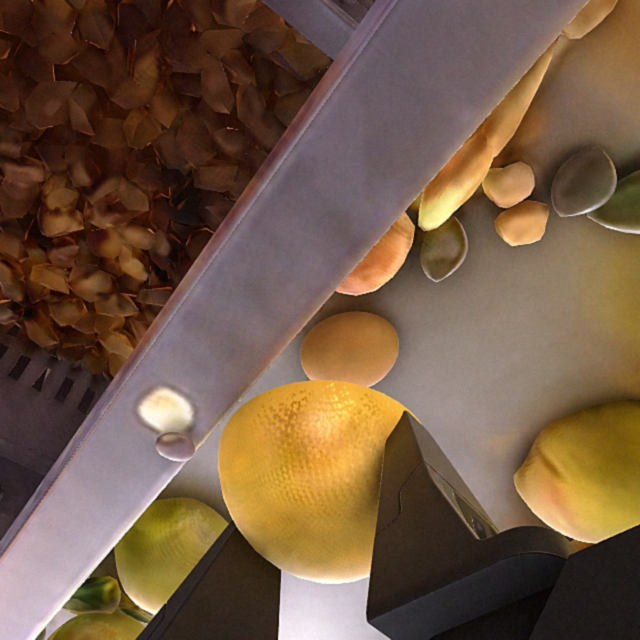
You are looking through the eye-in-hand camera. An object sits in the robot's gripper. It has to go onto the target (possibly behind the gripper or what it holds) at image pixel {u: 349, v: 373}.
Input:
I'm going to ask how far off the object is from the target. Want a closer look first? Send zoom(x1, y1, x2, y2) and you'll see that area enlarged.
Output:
zoom(150, 260, 510, 620)
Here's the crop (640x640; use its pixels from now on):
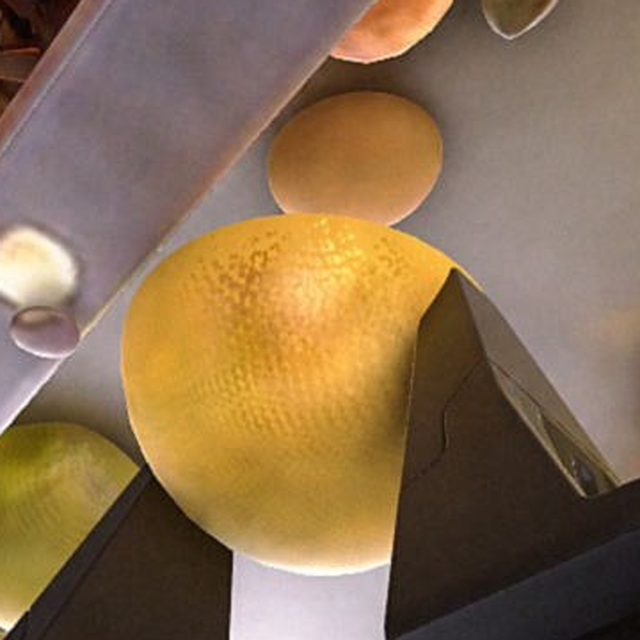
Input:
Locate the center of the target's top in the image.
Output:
(355, 201)
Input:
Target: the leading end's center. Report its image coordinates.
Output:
(308, 361)
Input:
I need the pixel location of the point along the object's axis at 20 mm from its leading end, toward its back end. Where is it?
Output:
(314, 474)
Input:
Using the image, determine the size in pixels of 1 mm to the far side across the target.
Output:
4.5
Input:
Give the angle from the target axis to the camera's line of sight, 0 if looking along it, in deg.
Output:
38.0
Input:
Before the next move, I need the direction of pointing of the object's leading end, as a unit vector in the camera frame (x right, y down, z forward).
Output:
[-0.03, -0.60, 0.80]
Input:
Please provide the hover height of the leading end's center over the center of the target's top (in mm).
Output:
35
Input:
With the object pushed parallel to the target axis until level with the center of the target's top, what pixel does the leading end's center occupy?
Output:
(312, 217)
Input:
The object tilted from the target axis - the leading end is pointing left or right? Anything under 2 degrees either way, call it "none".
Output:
Left
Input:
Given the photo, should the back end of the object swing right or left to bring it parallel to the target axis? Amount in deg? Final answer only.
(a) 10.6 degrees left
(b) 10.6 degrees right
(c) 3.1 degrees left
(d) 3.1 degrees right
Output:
c
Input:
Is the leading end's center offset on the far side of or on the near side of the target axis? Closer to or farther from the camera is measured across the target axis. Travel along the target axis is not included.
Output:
Far side
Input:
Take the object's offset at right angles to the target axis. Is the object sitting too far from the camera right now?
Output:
Yes
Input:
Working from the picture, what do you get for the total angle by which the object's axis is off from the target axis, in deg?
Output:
4.6
